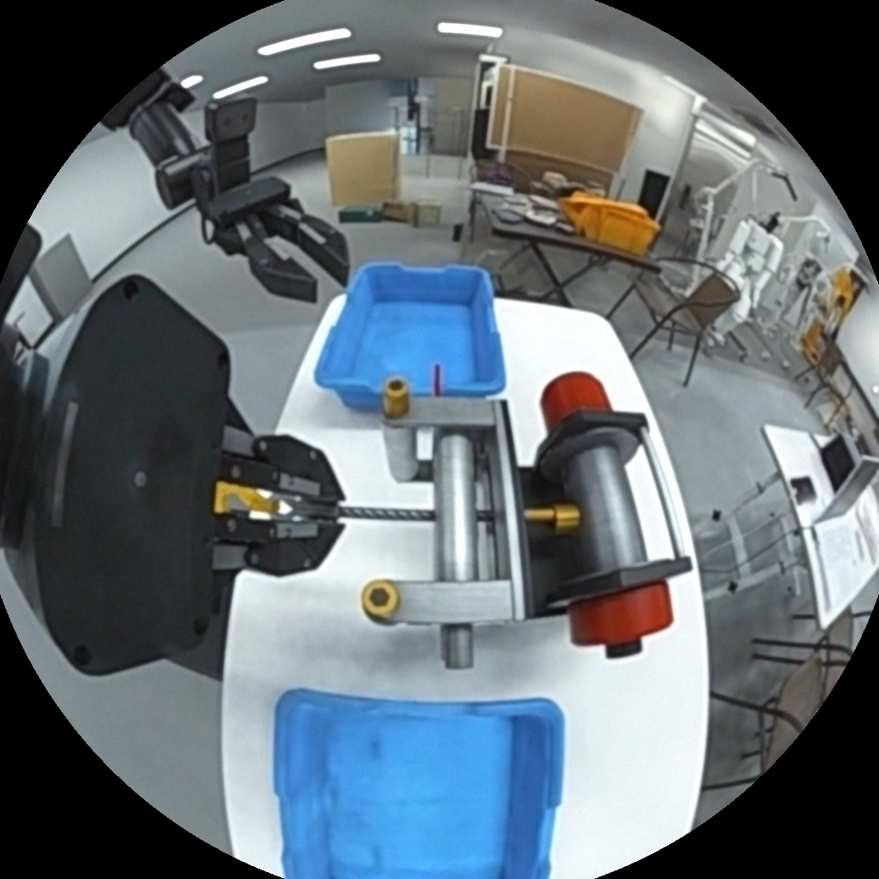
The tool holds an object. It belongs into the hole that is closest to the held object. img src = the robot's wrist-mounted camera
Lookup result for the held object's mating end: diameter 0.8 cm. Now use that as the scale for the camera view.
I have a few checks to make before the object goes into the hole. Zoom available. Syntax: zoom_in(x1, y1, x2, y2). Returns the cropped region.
zoom_in(500, 470, 600, 570)
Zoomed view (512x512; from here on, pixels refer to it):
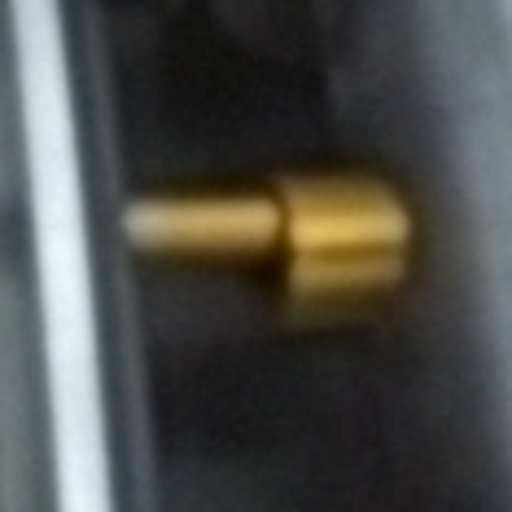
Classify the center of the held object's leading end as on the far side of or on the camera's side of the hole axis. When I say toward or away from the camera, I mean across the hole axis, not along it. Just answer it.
camera's side
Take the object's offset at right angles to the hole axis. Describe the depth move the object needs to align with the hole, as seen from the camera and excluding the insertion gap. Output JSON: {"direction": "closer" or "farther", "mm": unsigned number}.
{"direction": "farther", "mm": 4.3}
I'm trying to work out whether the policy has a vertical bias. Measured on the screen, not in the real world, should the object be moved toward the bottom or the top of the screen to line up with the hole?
Bottom
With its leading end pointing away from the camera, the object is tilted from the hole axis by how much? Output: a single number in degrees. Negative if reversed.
3
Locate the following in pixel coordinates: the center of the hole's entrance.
(265, 253)
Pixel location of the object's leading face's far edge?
(257, 227)
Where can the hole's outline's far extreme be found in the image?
(252, 254)
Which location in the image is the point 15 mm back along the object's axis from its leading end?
(167, 230)
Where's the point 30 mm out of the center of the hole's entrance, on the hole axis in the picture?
(54, 261)
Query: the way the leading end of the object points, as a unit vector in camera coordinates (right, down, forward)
[1.00, 0.04, 0.09]
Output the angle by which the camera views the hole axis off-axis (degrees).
68 degrees
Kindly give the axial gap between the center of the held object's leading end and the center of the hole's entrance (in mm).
1.0 mm
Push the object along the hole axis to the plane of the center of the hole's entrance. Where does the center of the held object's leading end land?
(276, 226)
